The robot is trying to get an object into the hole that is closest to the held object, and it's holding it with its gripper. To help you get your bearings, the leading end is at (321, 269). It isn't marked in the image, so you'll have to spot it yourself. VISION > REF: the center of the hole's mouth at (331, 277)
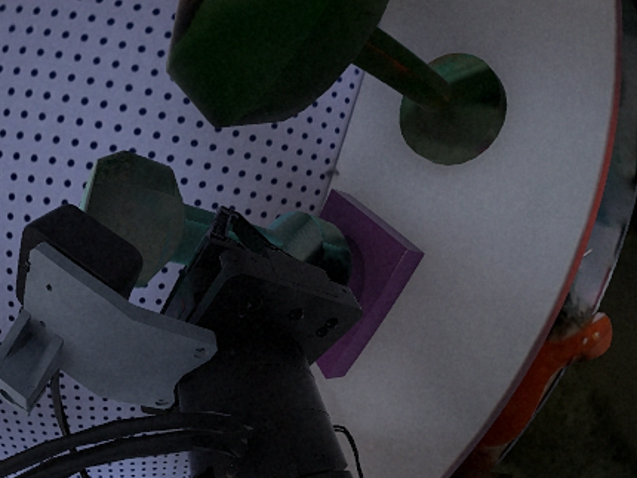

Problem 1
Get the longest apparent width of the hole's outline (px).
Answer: 92 px

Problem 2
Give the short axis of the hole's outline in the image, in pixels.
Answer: 60 px

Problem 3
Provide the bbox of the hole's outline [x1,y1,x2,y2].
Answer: [305, 232, 365, 324]

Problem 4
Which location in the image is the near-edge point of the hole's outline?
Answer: (364, 282)

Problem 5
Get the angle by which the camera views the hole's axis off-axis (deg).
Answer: 50 degrees

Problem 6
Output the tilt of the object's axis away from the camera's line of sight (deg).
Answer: 43 degrees

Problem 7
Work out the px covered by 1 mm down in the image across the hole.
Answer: 1.2

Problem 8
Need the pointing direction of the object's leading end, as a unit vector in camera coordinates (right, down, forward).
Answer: [0.75, 0.17, 0.64]

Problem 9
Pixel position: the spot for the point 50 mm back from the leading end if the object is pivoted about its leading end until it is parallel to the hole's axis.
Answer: (268, 262)

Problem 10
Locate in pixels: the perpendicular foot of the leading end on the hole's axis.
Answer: (320, 276)

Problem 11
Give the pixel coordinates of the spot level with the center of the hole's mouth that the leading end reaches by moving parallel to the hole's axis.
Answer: (333, 270)

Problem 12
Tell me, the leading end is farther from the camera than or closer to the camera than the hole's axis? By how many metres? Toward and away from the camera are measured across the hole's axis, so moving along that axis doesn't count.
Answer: Closer, 0.0003 m

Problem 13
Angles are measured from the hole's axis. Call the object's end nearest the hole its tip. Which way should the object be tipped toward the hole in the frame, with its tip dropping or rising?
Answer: rising

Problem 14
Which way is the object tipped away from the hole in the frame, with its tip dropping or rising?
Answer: dropping

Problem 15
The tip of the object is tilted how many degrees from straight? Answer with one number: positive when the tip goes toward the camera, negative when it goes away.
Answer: -9°

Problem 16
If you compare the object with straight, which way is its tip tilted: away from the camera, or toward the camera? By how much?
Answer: Away from the camera, 9 degrees
